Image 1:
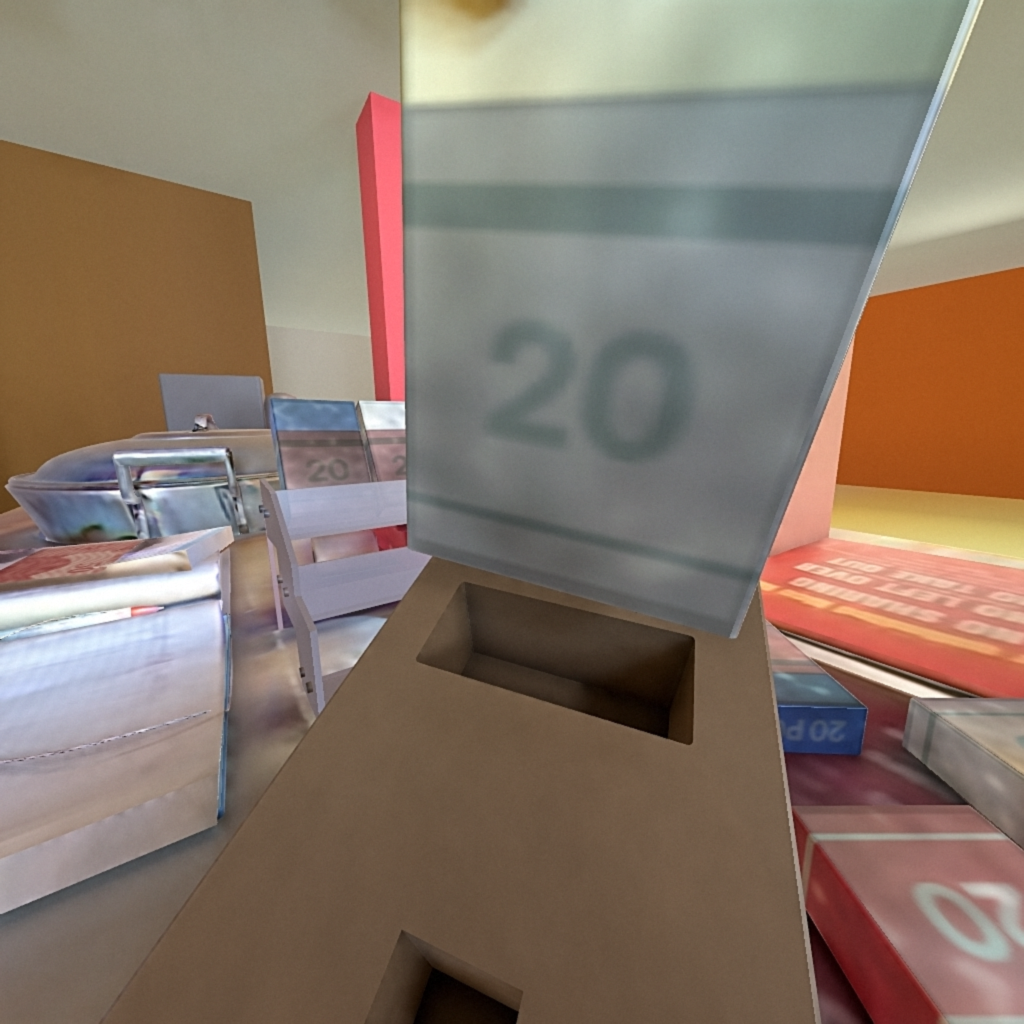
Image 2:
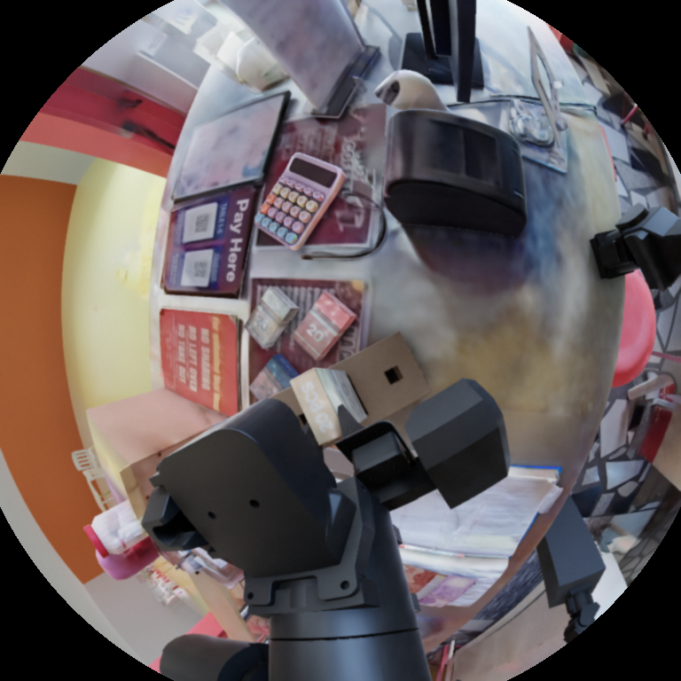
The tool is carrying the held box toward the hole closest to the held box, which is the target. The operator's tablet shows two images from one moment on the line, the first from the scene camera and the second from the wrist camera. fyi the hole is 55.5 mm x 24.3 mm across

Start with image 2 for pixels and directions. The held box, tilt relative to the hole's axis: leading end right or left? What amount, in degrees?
right, 13.3°
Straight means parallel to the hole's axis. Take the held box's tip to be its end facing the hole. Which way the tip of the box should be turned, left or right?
It should be turned to the left.
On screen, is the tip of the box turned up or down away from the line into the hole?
up
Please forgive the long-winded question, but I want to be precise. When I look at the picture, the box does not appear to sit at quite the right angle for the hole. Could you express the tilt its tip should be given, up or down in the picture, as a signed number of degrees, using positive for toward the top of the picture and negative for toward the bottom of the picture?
-3.9°
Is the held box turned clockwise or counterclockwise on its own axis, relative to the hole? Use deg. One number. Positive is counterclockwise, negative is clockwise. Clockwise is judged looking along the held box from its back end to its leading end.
-1.0
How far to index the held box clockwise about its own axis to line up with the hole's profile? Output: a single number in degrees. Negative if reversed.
-1.0
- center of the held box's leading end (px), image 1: [569, 557]
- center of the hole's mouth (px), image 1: [556, 648]
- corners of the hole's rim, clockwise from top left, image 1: [461, 581], [695, 636], [693, 746], [414, 661]
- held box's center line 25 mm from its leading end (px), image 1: [592, 421]
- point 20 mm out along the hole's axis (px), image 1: [559, 583]
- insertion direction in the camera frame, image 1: [0.03, 0.80, 0.60]
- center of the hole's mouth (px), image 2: [349, 398]
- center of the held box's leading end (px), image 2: [346, 398]
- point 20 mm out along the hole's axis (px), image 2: [348, 398]
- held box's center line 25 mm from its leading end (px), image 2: [339, 400]
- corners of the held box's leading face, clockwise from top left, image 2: [325, 380], [344, 370], [367, 417], [347, 426]
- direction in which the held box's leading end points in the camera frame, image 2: [0.28, 0.14, 0.95]
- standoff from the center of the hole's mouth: 24.9 mm
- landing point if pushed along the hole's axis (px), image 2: [346, 398]
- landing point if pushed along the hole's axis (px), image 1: [564, 641]
